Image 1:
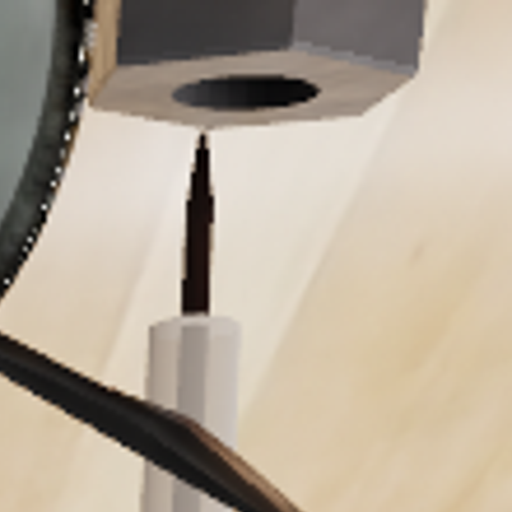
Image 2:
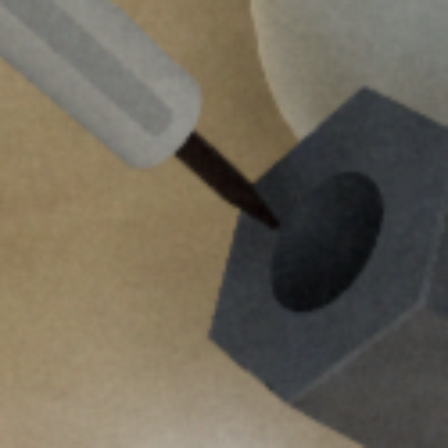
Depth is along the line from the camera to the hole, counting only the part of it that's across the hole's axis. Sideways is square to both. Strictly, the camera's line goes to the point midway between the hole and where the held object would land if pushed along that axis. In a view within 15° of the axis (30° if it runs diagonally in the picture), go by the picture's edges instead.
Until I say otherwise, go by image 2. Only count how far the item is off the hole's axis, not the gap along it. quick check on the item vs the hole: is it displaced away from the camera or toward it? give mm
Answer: away from the camera, 3.7 mm

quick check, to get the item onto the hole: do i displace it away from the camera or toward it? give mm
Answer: toward the camera, 3.7 mm

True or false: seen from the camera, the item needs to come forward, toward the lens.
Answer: True

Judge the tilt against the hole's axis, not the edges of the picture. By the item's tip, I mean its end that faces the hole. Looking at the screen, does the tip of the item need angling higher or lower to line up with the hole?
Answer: Higher

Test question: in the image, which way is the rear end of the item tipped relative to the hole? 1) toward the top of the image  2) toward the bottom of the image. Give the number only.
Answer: 1

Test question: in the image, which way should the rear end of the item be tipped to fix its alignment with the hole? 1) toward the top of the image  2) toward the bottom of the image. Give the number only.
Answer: 2

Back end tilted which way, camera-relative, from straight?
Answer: Toward the camera.
